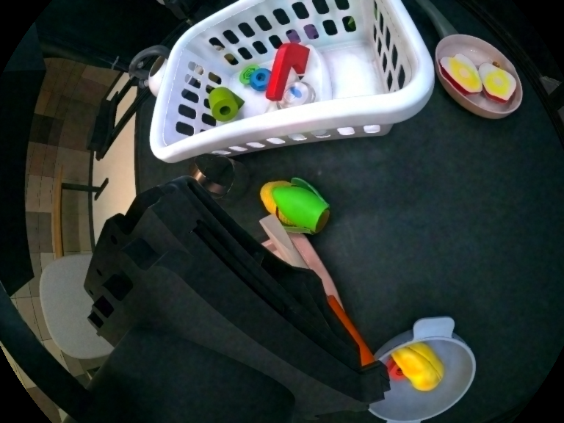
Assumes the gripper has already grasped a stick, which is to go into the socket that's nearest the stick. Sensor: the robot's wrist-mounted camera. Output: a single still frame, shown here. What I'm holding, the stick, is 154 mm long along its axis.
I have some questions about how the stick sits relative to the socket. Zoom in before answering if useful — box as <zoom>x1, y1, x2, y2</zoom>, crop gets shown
<zoom>140, 60, 360, 280</zoom>
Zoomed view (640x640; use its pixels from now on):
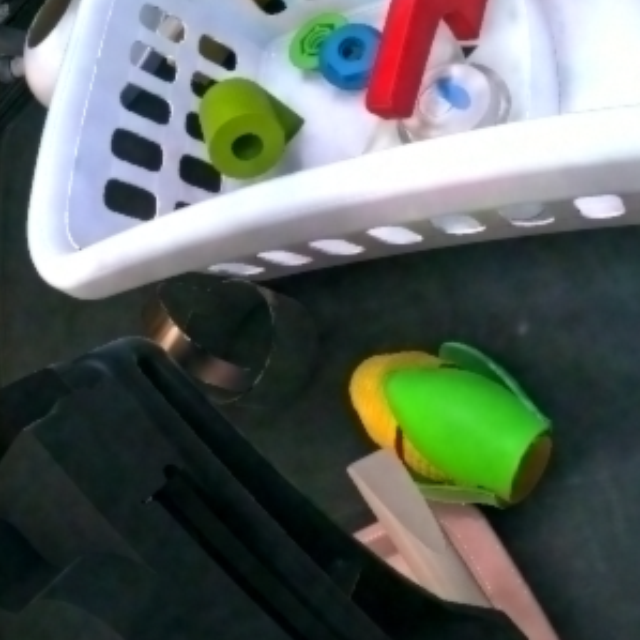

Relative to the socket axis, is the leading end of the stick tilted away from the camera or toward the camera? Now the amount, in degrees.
18° toward

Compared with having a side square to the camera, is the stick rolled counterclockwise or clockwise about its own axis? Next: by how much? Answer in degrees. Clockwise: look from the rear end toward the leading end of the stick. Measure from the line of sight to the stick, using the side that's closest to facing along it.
27° clockwise

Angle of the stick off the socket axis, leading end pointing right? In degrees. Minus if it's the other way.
-10

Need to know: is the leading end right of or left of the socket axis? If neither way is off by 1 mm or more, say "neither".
neither
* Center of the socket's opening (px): x=247, y=147
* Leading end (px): x=368, y=456
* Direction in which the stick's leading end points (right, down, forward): [-0.54, -0.83, 0.18]
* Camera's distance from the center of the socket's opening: 27.2 cm
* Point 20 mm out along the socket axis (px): x=256, y=170
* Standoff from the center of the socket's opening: 156.5 mm
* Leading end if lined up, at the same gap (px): x=365, y=453
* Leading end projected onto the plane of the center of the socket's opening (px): x=249, y=150
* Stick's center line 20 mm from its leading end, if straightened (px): x=395, y=523
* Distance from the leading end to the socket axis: 2.0 mm
